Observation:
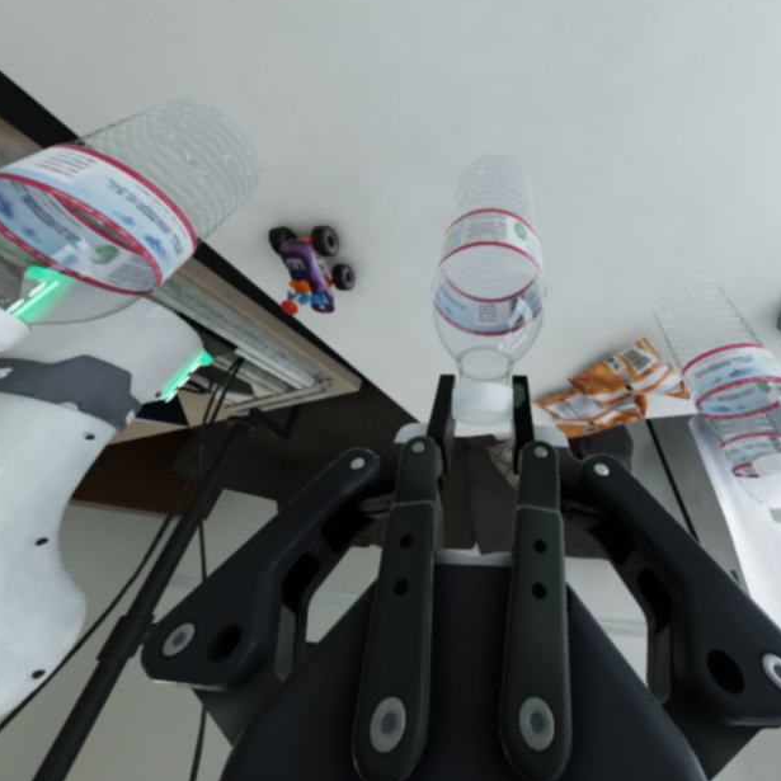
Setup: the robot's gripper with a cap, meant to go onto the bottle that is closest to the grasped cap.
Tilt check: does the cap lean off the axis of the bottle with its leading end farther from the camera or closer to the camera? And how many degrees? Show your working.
If it were straight, the cap would be seen about 59° from end-on
It's seen about 71° from end-on
Its rear end leans 71 - 59 = 12° farther from the camera, so its leading end points closer to the camera
So: closer, 12 degrees
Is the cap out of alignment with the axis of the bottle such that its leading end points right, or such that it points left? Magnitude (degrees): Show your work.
Leading end at (483, 393)
10 mm back along its center line: (482, 415)
If it were straight, that would be at (482, 413)
The difference has a component of 0.3 px right
At about 2.33 px/mm, that's 0.3 / 2.33 = 0.1 mm
Its rear end leans asin(0.1 / 10) = 1° that way, so its leading end points left
So: left, 1 degree
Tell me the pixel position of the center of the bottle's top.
(483, 384)
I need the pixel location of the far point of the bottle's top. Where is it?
(483, 397)
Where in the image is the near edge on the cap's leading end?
(484, 381)
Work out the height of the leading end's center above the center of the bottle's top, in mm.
3.3 mm
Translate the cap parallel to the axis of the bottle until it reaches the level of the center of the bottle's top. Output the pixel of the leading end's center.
(483, 387)
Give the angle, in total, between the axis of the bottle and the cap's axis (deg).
11 degrees
